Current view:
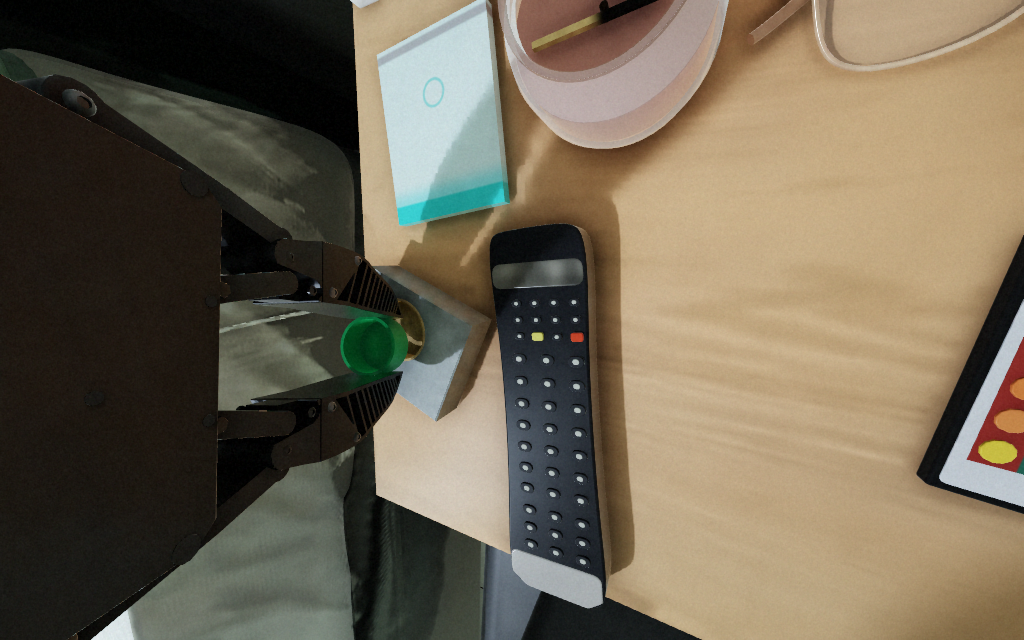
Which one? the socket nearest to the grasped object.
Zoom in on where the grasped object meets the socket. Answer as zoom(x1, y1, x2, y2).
zoom(320, 290, 450, 420)
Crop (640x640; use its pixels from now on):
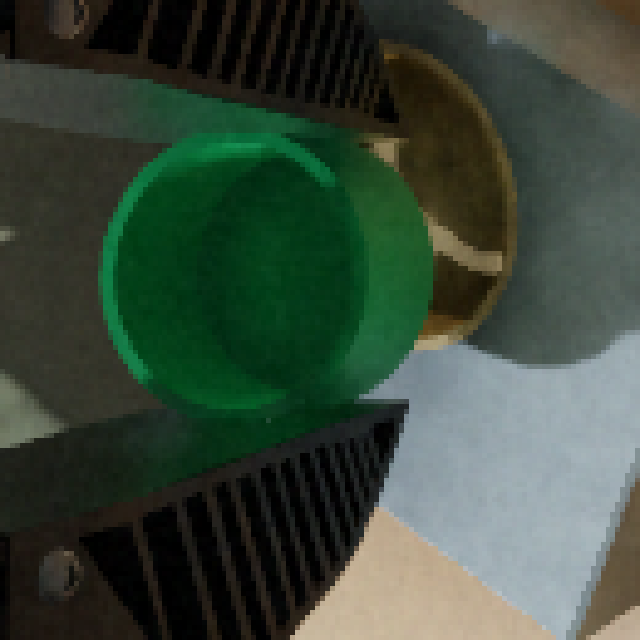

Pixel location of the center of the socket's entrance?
(392, 197)

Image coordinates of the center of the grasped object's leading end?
(314, 271)

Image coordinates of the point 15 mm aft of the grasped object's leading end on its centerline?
(232, 275)

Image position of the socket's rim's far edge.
(292, 225)

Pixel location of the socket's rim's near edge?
(501, 167)

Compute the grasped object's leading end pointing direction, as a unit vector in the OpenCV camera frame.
[0.19, 0.04, 0.98]

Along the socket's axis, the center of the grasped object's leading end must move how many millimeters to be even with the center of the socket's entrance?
5.8 mm

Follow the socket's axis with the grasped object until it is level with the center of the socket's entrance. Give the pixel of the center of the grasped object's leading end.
(353, 259)

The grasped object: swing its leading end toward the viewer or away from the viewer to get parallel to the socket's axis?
toward

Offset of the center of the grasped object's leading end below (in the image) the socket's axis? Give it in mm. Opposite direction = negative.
5.6

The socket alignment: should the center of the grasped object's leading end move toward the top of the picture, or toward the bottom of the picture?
up

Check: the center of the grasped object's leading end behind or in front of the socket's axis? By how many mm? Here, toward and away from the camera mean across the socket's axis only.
behind, 8.5 mm

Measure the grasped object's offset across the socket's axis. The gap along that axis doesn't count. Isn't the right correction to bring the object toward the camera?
Yes

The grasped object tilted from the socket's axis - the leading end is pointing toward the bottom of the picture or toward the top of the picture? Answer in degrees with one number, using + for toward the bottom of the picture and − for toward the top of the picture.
7.5

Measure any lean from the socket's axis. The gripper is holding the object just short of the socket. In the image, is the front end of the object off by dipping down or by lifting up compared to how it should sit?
down
